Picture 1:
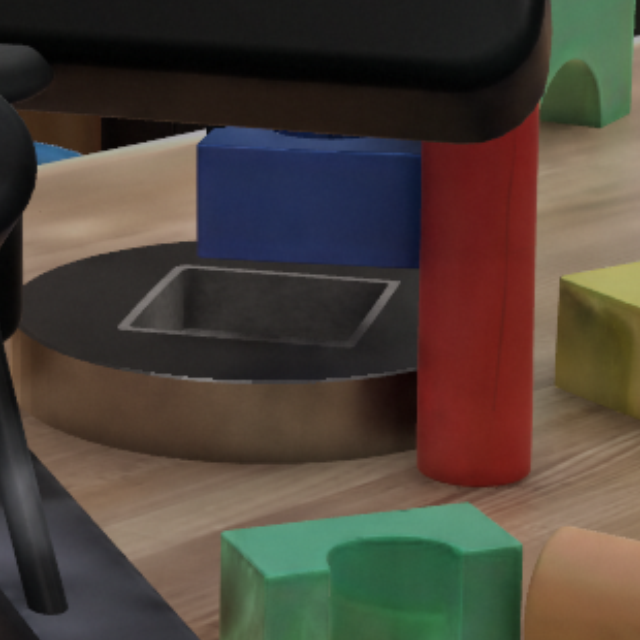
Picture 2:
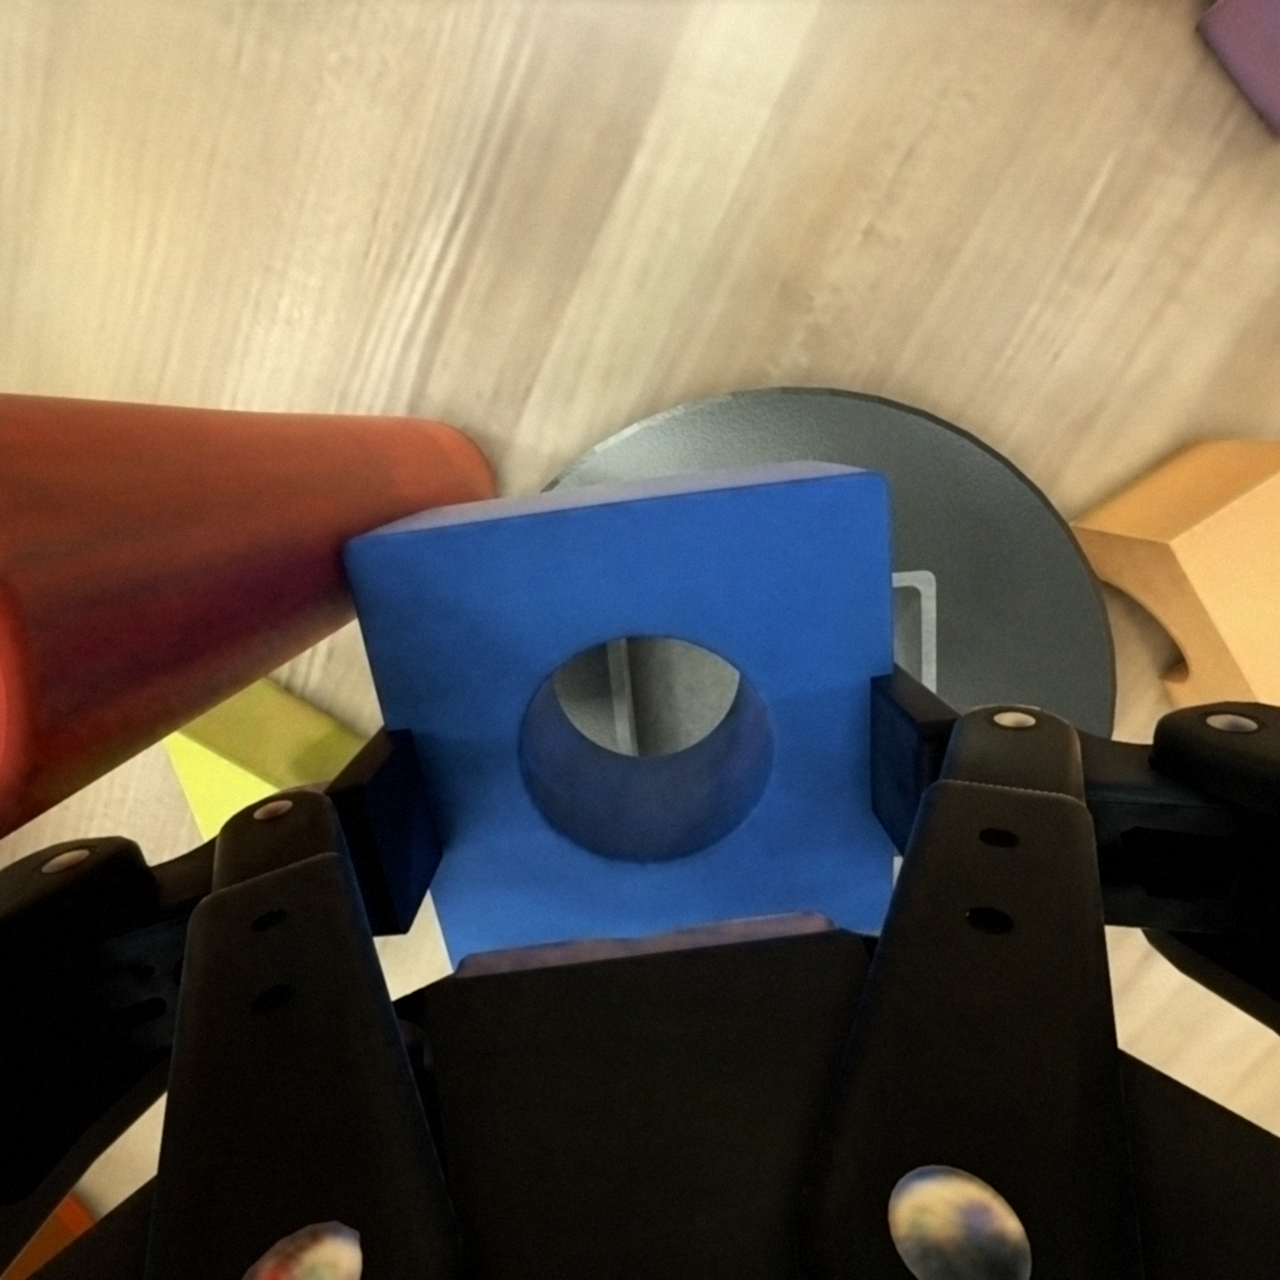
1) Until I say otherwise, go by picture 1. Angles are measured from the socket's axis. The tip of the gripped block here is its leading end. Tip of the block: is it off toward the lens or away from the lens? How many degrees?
Toward the lens, 2.6°

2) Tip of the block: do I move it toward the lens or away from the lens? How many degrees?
Away from the lens, 2.6°

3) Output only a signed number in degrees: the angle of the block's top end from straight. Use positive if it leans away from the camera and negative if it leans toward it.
2.6

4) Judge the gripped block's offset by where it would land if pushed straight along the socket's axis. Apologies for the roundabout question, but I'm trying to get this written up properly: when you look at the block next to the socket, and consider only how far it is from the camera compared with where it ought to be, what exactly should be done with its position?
Move it farther from the camera

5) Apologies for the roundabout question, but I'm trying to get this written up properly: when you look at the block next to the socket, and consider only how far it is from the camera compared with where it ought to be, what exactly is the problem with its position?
It's too close to the camera

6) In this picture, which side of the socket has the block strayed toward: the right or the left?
It has strayed toward the right.
